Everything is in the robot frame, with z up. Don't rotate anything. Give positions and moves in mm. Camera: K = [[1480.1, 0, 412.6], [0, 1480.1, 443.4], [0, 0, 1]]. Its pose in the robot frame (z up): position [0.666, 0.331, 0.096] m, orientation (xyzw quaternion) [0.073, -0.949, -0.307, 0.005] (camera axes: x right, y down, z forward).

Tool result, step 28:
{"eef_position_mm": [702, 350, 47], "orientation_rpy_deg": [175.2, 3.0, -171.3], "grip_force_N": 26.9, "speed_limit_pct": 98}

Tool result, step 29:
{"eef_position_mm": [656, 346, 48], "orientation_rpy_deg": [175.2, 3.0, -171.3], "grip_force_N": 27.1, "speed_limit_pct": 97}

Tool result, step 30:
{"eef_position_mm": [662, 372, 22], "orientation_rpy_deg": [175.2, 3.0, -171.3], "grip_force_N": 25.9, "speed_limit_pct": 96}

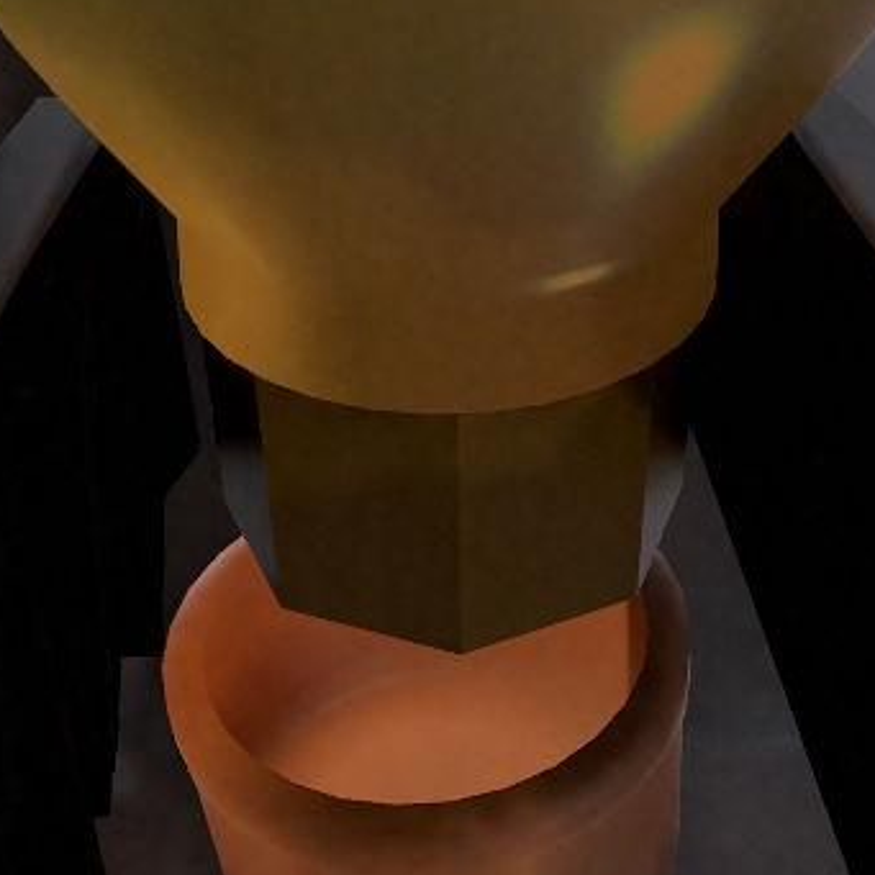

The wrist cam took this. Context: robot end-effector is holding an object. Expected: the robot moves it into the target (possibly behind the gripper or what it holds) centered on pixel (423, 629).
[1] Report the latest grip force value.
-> 25.9 N

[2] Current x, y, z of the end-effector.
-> [662, 372, 22]

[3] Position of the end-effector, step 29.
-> [656, 346, 48]
